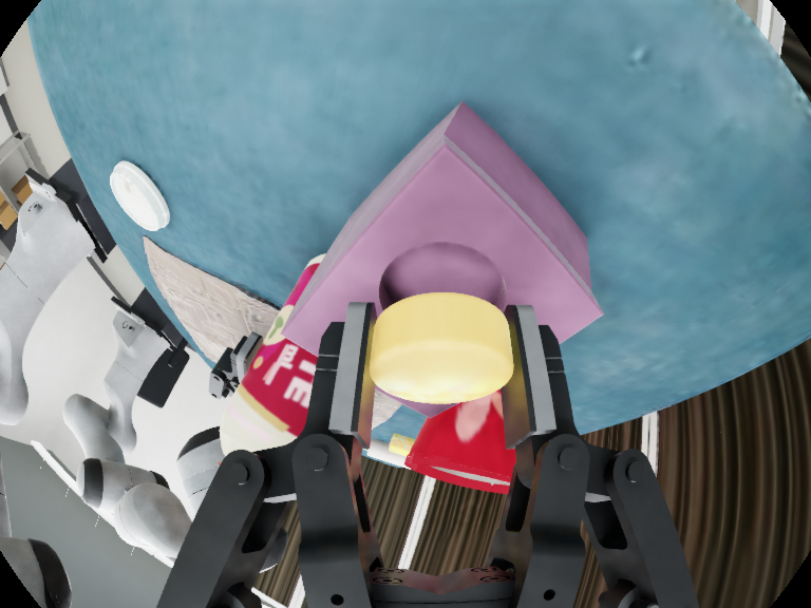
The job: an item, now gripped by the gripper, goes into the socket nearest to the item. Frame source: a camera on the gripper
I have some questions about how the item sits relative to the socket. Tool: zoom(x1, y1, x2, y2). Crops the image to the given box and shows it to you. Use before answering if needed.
zoom(310, 160, 590, 440)
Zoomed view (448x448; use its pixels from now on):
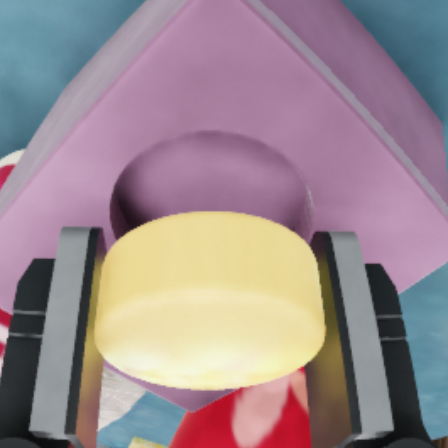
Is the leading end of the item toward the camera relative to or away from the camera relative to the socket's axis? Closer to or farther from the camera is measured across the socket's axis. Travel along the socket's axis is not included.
toward
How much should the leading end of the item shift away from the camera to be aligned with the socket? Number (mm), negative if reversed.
4.0
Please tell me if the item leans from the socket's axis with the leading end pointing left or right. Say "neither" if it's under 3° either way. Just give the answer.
neither
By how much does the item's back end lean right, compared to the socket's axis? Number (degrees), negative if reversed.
1
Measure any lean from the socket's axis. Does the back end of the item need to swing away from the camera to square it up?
No
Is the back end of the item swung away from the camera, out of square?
Yes
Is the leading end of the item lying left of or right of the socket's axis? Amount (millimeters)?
left, 0.2 mm
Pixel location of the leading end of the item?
(211, 269)
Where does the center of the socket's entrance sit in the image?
(211, 220)
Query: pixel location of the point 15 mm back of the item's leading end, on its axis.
(212, 346)
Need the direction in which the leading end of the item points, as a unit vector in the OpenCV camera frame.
[0.04, -0.80, 0.59]
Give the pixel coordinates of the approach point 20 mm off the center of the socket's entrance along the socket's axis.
(212, 287)
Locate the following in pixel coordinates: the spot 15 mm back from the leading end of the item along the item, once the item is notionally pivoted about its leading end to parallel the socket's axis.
(211, 334)
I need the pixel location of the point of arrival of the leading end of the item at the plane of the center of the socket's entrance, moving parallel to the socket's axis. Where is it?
(210, 205)
